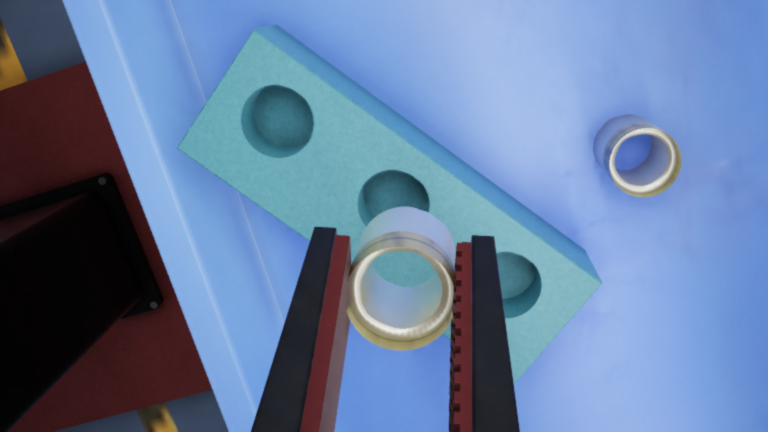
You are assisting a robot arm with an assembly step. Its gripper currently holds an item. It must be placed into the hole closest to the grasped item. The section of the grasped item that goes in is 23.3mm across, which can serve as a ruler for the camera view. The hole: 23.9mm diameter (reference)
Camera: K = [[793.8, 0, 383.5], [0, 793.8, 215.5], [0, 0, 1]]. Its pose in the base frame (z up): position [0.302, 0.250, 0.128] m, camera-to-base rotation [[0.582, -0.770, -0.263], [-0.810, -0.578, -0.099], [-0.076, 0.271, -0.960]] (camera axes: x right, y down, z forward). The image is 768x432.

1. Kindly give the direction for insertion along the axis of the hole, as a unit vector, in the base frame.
[0.00, 0.00, -1.00]
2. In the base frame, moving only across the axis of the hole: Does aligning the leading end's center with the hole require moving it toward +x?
No
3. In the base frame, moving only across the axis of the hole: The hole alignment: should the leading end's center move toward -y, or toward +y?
+y
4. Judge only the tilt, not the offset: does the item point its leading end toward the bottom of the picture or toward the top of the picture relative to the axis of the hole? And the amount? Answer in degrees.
1° up
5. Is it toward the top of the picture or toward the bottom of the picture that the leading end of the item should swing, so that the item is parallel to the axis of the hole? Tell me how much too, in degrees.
1° down
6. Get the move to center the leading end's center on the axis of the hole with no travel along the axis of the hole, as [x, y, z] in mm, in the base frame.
[-10.4, 2.1, 0.0]
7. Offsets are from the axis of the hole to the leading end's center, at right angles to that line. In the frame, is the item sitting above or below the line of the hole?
Above
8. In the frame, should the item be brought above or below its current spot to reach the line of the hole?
Below
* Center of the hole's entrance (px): [393, 205]
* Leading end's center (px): [406, 252]
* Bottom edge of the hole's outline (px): [393, 239]
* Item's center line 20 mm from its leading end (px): [402, 282]
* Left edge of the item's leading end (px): [358, 251]
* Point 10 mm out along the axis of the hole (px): [391, 213]
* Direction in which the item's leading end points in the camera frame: [0.07, -0.28, 0.96]
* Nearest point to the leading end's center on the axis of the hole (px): [374, 279]
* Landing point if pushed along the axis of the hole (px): [417, 184]
